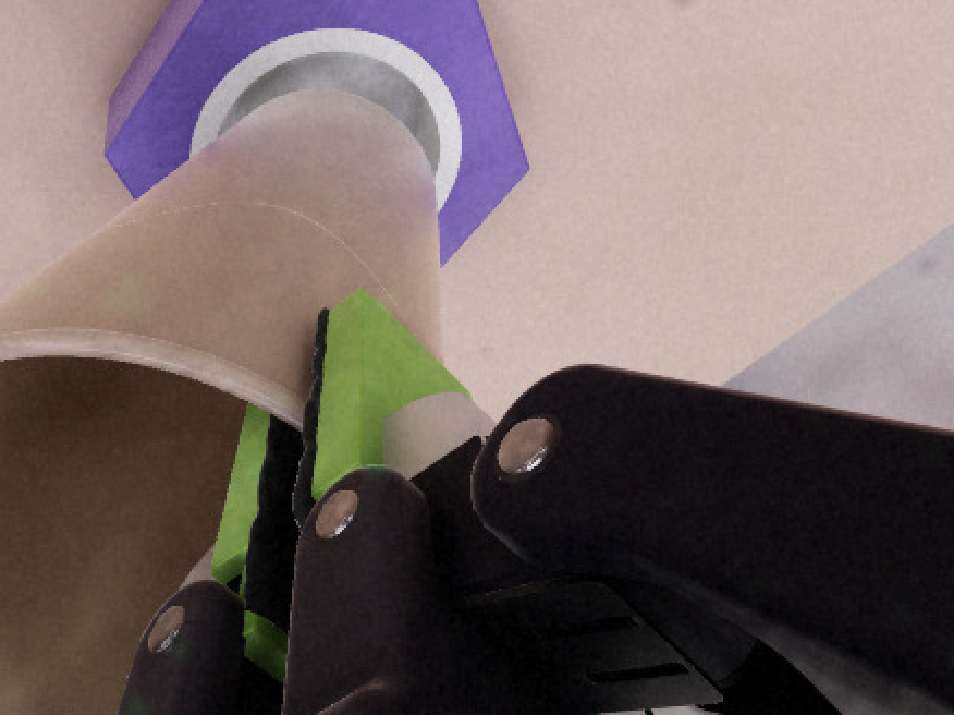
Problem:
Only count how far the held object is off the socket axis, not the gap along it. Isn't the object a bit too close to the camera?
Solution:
No
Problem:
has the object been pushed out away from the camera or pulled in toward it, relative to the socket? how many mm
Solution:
pushed out away from the camera, 4.0 mm
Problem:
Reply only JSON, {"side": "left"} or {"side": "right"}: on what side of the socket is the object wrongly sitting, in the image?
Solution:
{"side": "left"}
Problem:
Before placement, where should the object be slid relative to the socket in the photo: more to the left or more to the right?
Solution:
It should be slid more to the right.
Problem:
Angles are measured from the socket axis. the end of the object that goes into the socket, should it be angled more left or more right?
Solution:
left
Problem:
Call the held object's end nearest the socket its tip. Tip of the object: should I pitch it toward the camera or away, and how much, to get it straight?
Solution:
Toward, 14°
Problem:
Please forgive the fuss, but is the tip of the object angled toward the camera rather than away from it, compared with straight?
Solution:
No
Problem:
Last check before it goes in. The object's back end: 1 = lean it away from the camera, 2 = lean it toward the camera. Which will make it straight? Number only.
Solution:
1
